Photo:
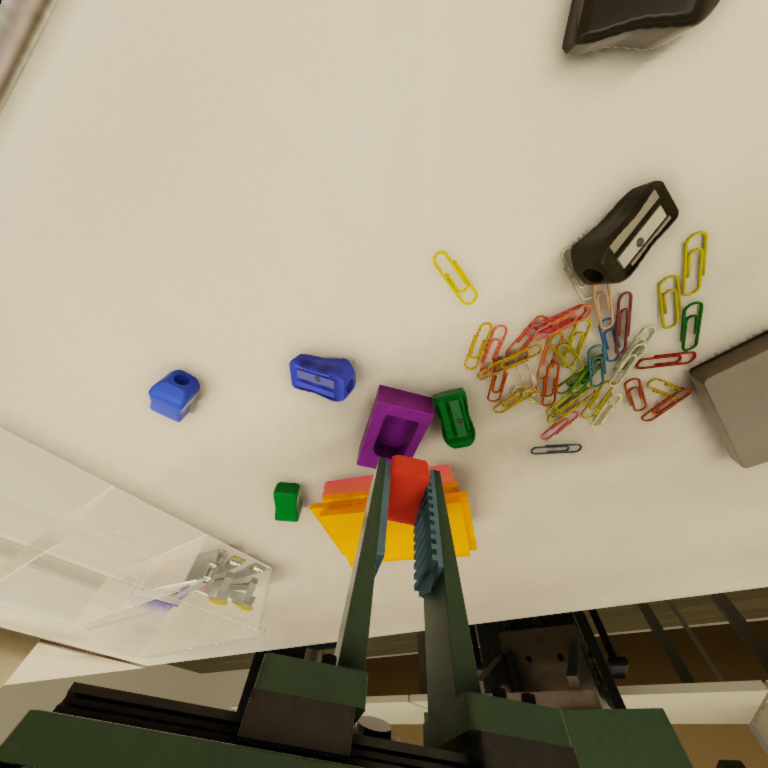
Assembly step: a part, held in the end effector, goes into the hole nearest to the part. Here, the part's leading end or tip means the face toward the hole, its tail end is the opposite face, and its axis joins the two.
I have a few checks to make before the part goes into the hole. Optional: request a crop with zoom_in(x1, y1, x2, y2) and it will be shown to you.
zoom_in(300, 360, 480, 540)
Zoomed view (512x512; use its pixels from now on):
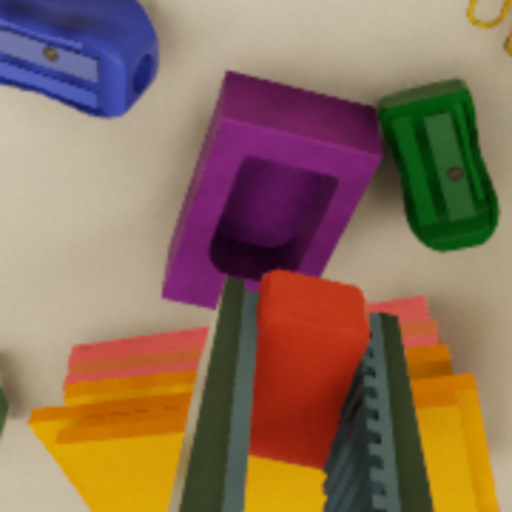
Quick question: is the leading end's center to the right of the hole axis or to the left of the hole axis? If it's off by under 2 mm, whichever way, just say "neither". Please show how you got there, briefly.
Leading end at [291, 340], hole at [267, 225]
Gap along the axis ≈ 29.1 mm
Pushed straight in, it lands at [290, 226]
Its miss has a component of 22.9 px right
Scale that way ≈ 4.58 px/mm
Offset = 22.9 / 4.58 = 5.0 mm
Final answer: Right
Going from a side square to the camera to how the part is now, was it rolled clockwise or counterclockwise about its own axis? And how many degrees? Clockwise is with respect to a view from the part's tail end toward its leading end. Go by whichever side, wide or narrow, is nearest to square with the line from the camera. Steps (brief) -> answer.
Across its leading end, its midline runs from [241, 329] to [341, 350]
Square to the camera, that would run from [240, 338] to [343, 342]
So it's rolled about 14° clockwise
Final answer: Clockwise, 14°
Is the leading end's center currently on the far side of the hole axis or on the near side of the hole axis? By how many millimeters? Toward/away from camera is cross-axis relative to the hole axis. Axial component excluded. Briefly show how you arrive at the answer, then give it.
Leading end at [291, 340], hole at [267, 225]
Gap along the axis ≈ 29.1 mm
Pushed straight in, it lands at [290, 226]
Its miss has a component of 0.5 px to the far side
Scale that way ≈ 3.24 px/mm
Offset = 0.5 / 3.24 = 0.2 mm
Final answer: Far side, 0.2 mm
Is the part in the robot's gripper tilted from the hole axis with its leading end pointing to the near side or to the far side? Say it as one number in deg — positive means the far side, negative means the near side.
3
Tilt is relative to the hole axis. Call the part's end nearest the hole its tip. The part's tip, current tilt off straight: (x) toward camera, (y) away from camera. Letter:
y
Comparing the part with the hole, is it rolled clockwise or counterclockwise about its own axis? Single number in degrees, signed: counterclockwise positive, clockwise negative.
3
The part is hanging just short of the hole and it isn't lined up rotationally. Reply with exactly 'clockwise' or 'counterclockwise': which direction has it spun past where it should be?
counterclockwise
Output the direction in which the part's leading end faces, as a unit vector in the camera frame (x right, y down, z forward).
[0.07, -0.52, 0.85]
